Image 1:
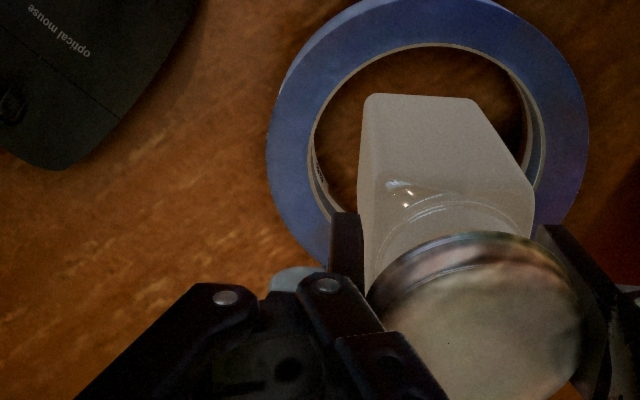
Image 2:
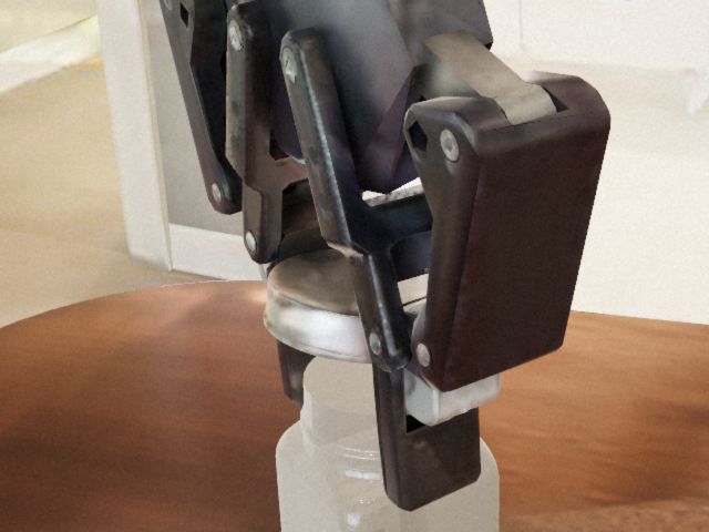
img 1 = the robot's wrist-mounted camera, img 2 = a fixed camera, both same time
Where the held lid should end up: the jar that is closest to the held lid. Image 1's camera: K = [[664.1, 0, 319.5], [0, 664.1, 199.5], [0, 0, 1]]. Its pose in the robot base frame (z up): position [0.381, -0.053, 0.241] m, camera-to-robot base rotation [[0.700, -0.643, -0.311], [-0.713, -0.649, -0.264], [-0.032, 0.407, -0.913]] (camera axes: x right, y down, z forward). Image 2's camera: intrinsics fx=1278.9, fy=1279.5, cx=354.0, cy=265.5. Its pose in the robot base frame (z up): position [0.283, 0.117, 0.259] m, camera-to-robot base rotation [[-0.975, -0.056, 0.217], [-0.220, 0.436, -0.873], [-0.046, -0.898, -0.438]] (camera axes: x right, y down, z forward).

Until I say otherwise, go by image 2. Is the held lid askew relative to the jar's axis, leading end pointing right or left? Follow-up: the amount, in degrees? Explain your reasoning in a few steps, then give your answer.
Leading end at [364, 324]
10 mm back along its center line: [367, 282]
If it were straight, that would be at [362, 284]
The difference has a component of 4.8 px right
At about 4.5 px/mm, that's 4.8 / 4.5 = 1.1 mm
Its tail end leans asin(1.1 / 10) = 6° that way, so its leading end points left
So: left, 6 deg
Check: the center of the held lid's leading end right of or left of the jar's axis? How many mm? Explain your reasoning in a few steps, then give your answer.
Leading end at [364, 324], jar at [381, 372]
Gap along the axis ≈ 15.0 mm
Pushed straight on, it lands at [367, 381]
Its miss has a component of 14.5 px left
Scale that way ≈ 4.32 px/mm
Offset = 14.5 / 4.32 = 3.4 mm
So: left, 3.4 mm
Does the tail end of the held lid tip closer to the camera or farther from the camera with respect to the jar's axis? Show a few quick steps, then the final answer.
If it were straight, the held lid would be seen about 61° from end-on
It's seen about 68° from end-on
Its tail end leans 68 - 61 = 7° farther from the camera, so its leading end points closer to the camera
So: farther
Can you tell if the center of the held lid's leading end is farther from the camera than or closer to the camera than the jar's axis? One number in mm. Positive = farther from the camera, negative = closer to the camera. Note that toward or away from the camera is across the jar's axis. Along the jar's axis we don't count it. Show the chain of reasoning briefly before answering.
Image 2: leading end at [364, 324], jar at [381, 372]
Image 1: leading end at [466, 316], jar at [459, 297]
Let g be the gap along the axis, d the offset away from image 2's camera, and s the offset to the right in image 2
s ≈ -3.4 mm
In image 2 it looks 11.0 mm out along the axis: 0.86 g + 0.51 d = 11.0
In image 1 it looks 0.2 mm across the axis (right is positive): 0.64 d - 0.76 s = 0.2
Solving: g = 15.0 mm, d = -3.7 mm
So: -3.7
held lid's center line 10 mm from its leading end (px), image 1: [476, 350]
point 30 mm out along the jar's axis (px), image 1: [484, 380]
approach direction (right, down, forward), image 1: [0.03, -0.41, 0.91]
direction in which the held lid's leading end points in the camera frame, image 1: [0.00, -0.54, 0.84]
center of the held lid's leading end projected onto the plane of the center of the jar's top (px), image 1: [455, 279]
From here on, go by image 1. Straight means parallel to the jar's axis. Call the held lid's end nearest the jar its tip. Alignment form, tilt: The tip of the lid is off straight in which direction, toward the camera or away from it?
The tip is off straight by 9° toward the camera.
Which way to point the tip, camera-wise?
Away from the camera.
